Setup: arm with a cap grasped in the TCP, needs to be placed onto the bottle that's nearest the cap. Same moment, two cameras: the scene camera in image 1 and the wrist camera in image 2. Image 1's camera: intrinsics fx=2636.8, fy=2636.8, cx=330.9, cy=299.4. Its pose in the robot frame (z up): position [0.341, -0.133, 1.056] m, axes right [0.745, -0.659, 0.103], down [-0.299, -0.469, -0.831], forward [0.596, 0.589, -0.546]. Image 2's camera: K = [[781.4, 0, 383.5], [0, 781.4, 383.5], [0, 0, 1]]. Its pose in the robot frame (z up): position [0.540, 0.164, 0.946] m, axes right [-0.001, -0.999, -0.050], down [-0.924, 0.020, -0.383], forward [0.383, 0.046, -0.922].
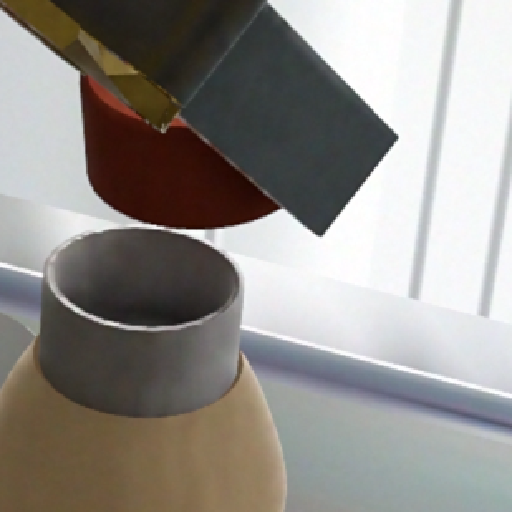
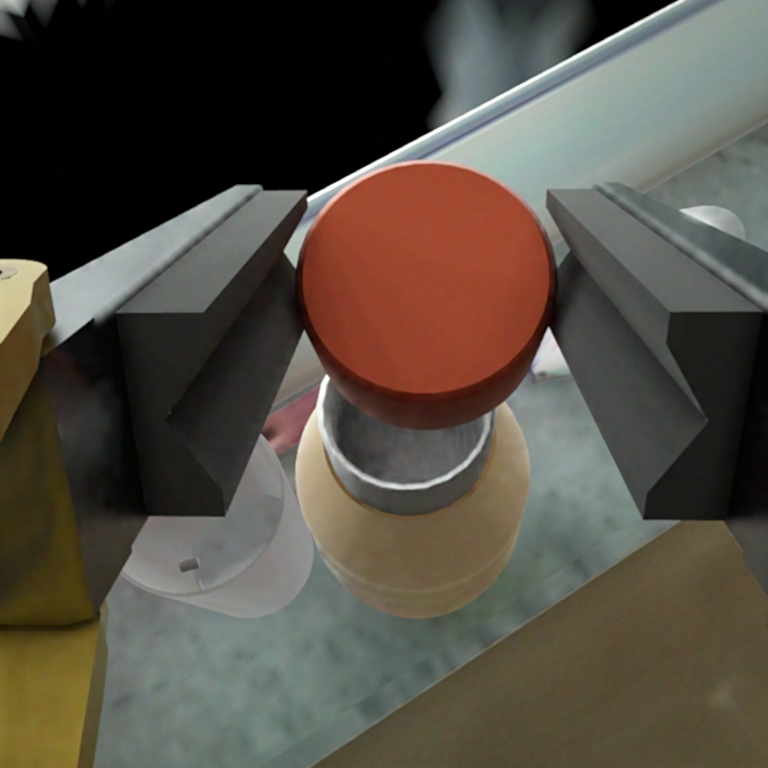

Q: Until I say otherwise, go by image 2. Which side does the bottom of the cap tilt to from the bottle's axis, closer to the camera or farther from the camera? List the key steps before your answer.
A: Bottom at [426, 318]
20 mm back along its center line: [424, 273]
If it were straight, that would be at [426, 257]
The difference has a component of 15.9 px closer to the camera
At about 5.74 px/mm, that's 15.9 / 5.74 = 2.8 mm
Its upper end leans asin(2.8 / 20) = 8° that way, so its bottom points farther from the camera
Answer: farther
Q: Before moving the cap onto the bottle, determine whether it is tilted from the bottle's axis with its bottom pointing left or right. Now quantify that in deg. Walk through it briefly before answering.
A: Bottom at [426, 318]
20 mm back along its center line: [424, 273]
If it were straight, that would be at [426, 257]
The difference has a component of 2.1 px left
At about 6.64 px/mm, that's 2.1 / 6.64 = 0.3 mm
Its upper end leans asin(0.3 / 20) = 1° that way, so its bottom points right
Answer: right, 1°
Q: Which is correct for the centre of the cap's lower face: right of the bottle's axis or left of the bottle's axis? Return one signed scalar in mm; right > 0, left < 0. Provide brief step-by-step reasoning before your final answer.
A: Bottom at [426, 318], bottle at [406, 406]
Gap along the axis ≈ 23.4 mm
Pushed straight on, it lands at [426, 371]
Its miss has a component of 20.9 px right
Scale that way ≈ 4.98 px/mm
Offset = 20.9 / 4.98 = 4.2 mm
Answer: 4.2
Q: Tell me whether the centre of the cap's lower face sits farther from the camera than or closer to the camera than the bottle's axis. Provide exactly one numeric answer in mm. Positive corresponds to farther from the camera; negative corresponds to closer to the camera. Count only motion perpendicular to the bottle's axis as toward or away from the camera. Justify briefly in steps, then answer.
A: Image 2: bottom at [426, 318], bottle at [406, 406]
Image 1: bottom at [201, 161], bottle at [144, 276]
Let g be the gap along the axis, d the offset away from image 2's camera, and s the offset to the right in image 2
s ≈ 4.2 mm
In image 2 it looks 15.2 mm out along the axis: 0.36 g + 0.93 d - 0.04 s = 15.2
In image 1 it looks 20.6 mm out along the axis: 0.84 g + 0.36 d - 0.41 s = 20.6
Solving: g = 23.4 mm, d = 7.5 mm
Answer: 7.5
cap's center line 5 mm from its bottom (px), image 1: [200, 138]
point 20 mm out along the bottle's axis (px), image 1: [151, 180]
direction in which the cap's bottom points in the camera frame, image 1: [0.01, 0.79, 0.62]
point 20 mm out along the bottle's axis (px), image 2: [403, 365]
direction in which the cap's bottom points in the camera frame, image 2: [0.06, 0.25, 0.97]
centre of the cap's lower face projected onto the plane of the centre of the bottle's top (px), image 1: [191, 274]
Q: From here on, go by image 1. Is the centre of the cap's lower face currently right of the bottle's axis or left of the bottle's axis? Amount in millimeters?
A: right, 8.3 mm
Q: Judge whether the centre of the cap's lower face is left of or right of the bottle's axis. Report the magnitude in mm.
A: right, 8.3 mm
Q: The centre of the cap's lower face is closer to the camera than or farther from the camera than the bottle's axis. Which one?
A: farther
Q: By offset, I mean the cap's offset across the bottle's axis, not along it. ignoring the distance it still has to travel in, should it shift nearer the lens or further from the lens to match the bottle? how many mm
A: nearer the lens, 1.8 mm
